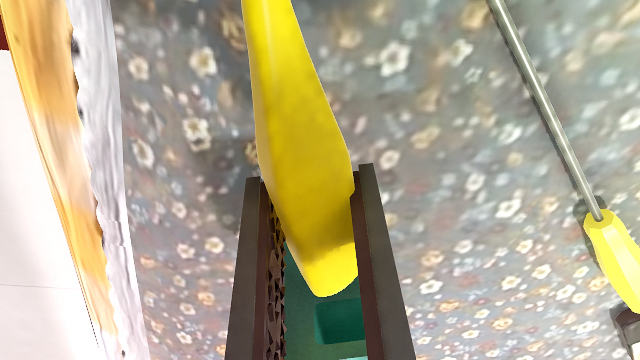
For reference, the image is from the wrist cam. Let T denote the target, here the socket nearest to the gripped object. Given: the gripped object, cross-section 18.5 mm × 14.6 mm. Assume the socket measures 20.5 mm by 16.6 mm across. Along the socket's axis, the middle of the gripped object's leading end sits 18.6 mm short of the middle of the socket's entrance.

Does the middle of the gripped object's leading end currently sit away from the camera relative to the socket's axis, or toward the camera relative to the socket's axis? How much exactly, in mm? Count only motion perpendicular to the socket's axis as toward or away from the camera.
Away, 3.9 mm

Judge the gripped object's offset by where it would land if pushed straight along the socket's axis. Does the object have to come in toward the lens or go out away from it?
in

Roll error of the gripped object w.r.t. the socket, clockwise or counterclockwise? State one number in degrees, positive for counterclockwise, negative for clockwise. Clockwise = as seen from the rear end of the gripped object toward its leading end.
+25

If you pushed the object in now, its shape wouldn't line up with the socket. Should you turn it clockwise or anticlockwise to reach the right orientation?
Turn it clockwise.

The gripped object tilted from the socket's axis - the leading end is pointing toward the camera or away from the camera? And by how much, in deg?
Away, 13 degrees

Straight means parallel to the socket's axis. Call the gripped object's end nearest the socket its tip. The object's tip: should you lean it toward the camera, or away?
toward

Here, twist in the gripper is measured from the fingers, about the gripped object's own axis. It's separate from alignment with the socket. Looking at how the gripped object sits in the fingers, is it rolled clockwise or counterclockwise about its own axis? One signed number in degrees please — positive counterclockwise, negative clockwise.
+27
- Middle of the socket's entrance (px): [343, 320]
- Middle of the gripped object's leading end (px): [332, 278]
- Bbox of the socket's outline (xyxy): [313, 296, 375, 345]
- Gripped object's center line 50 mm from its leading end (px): [310, 187]
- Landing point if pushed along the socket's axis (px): [338, 311]
